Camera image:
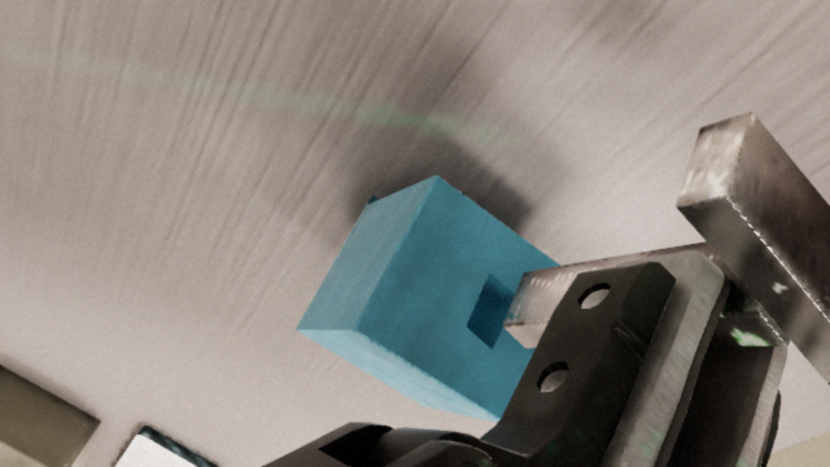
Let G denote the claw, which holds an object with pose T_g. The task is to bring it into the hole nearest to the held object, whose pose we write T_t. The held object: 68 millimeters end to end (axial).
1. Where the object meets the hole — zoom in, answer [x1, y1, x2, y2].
[390, 230, 580, 420]
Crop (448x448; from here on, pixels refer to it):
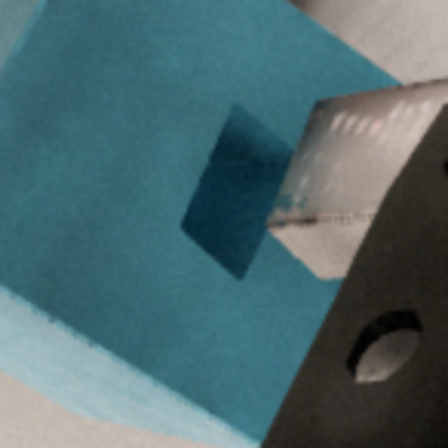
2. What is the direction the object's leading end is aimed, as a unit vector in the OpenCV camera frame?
[-0.50, 0.14, 0.86]
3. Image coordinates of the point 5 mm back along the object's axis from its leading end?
(352, 186)
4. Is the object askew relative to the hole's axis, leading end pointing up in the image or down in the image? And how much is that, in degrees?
down, 1 degree
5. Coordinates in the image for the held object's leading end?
(316, 189)
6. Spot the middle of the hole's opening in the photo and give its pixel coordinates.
(238, 191)
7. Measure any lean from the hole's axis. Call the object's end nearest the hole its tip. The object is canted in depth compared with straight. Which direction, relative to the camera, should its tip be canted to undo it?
Away from the camera
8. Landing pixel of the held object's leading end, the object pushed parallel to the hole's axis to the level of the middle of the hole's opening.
(195, 194)
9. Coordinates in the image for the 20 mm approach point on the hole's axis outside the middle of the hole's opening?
(352, 186)
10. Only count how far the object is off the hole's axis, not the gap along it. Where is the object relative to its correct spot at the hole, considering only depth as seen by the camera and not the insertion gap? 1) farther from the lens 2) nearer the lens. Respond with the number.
2
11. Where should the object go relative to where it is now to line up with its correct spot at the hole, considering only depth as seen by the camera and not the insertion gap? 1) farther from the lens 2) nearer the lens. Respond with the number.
1
